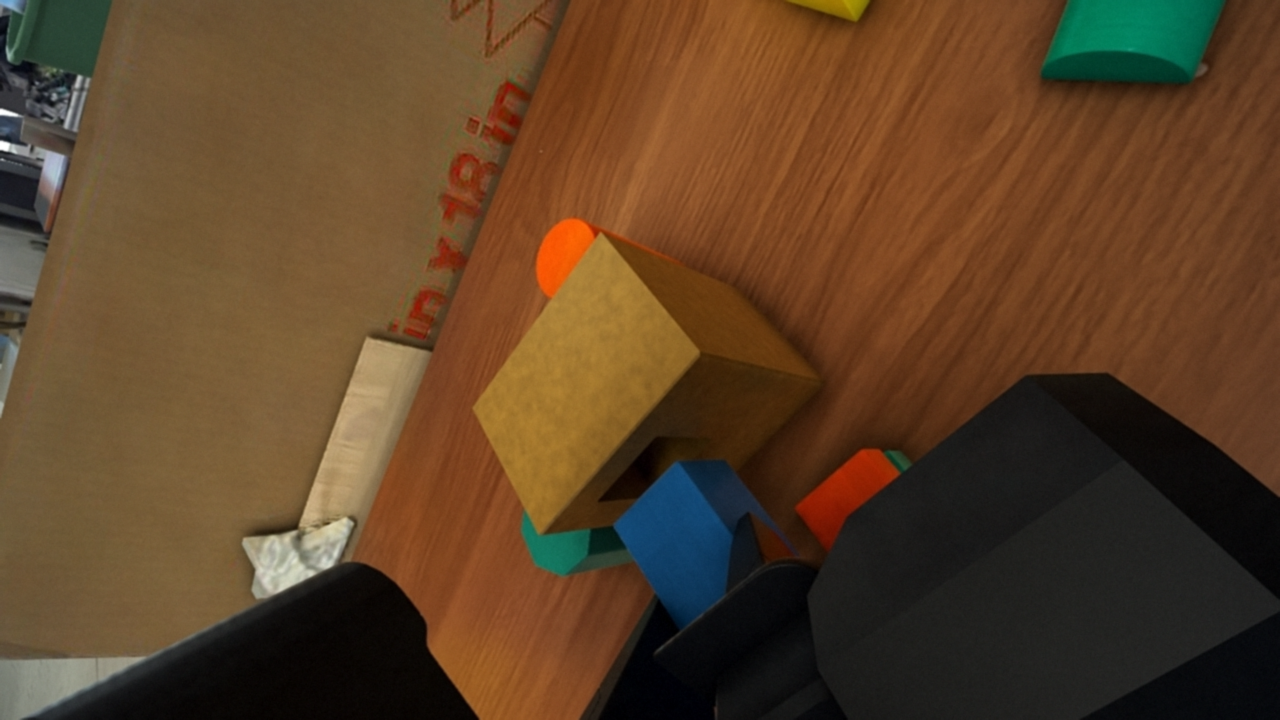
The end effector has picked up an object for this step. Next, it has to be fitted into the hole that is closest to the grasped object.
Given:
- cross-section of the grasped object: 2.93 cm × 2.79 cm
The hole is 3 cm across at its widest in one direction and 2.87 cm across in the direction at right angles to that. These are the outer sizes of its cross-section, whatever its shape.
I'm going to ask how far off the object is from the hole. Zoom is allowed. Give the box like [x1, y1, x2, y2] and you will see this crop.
[490, 420, 740, 670]
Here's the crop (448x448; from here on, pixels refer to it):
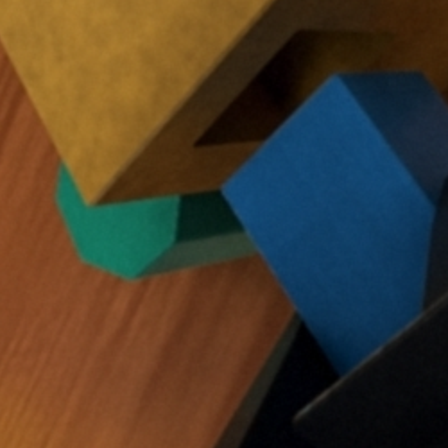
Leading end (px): (323, 125)
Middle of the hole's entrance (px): (299, 88)
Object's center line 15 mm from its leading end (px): (377, 201)
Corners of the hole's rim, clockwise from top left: (297, 29), (400, 32), (300, 137), (190, 147)
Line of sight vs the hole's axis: 68°
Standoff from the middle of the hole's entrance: 0.0086 m
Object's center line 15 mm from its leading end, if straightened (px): (374, 202)
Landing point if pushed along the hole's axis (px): (295, 84)

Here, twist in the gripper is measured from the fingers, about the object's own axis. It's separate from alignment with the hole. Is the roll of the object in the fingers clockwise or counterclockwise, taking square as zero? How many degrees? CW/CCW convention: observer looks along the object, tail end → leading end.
1° clockwise

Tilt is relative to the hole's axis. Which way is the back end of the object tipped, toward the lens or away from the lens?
Away from the lens

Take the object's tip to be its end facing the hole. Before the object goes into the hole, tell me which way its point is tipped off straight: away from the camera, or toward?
Toward

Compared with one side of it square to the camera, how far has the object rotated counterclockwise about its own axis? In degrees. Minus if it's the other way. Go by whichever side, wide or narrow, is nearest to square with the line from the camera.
+27

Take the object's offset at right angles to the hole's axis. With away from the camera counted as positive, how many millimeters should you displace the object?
2.2 mm

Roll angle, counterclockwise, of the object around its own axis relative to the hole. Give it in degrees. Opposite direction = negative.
-3
